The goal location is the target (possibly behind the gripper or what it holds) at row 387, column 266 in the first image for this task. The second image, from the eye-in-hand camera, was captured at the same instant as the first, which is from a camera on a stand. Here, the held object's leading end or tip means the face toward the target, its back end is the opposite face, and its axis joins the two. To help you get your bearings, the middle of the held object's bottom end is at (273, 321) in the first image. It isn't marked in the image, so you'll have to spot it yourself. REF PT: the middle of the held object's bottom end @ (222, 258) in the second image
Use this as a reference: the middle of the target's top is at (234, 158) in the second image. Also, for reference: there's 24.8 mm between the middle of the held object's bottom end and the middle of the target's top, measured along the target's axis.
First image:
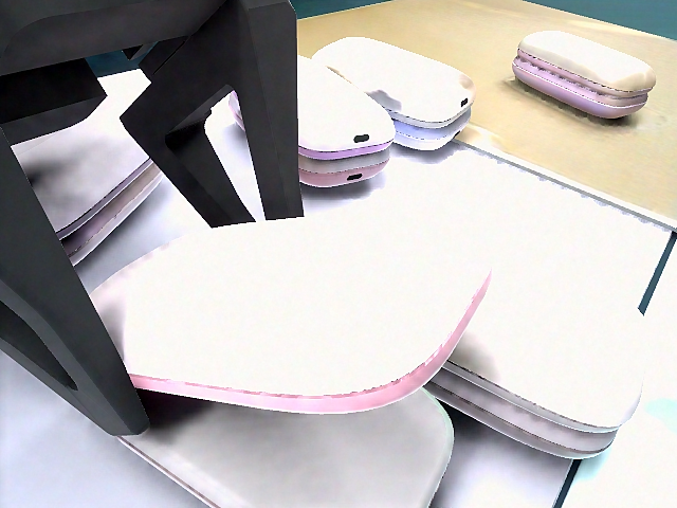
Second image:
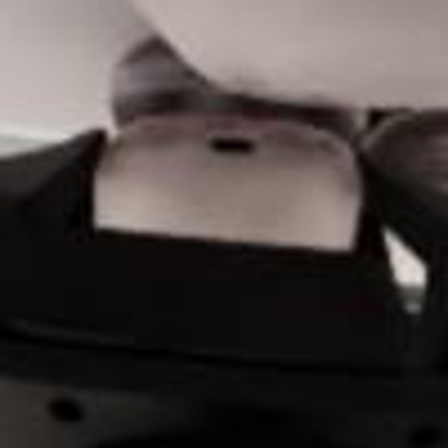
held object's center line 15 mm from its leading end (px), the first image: (250, 262)
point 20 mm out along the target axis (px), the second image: (227, 238)
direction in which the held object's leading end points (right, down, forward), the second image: [0.06, -0.66, 0.75]
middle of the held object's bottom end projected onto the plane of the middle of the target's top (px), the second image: (231, 158)
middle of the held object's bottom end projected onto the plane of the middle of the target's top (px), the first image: (267, 390)

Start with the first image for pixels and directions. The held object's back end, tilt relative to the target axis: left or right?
left

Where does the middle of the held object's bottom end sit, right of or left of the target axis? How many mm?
0 mm

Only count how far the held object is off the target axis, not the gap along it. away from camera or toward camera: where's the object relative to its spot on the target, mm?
toward camera, 1 mm

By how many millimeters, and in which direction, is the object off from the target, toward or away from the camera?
1 mm toward the camera

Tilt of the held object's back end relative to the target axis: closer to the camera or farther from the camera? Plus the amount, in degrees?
farther, 18°

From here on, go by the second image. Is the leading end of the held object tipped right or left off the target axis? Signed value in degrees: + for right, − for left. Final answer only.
-1

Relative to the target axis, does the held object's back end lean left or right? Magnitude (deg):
right, 1°
